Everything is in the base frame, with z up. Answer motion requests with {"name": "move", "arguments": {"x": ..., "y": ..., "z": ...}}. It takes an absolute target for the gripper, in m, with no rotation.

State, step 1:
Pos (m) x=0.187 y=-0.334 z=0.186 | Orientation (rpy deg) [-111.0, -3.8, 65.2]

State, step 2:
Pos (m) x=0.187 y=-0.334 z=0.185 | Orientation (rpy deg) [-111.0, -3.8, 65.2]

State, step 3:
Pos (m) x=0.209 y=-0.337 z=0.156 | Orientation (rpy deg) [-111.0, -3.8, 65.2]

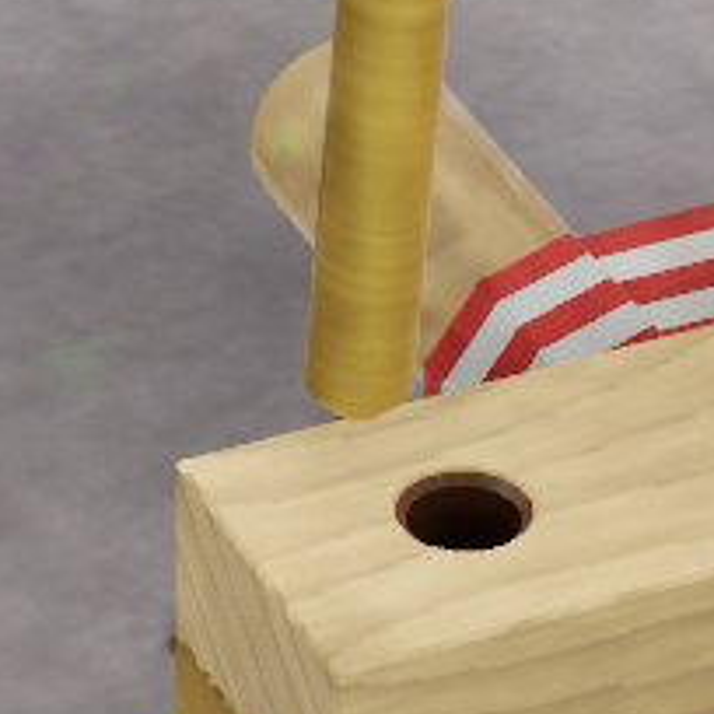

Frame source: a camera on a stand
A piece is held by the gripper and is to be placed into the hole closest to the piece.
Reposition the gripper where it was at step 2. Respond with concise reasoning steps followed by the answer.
Now at x=0.209 y=-0.337 z=0.156
Move by x=-0.022 y=0.003 z=0.029
x: 0.209 - 0.022 = 0.187
y: -0.337 + 0.003 = -0.334
z: 0.156 + 0.029 = 0.185
=> {"name": "move", "arguments": {"x": 0.187, "y": -0.334, "z": 0.185}}
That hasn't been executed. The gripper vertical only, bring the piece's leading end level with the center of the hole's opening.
{"name": "move", "arguments": {"x": 0.209, "y": -0.337, "z": 0.145}}
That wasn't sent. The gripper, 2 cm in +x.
{"name": "move", "arguments": {"x": 0.229, "y": -0.337, "z": 0.156}}
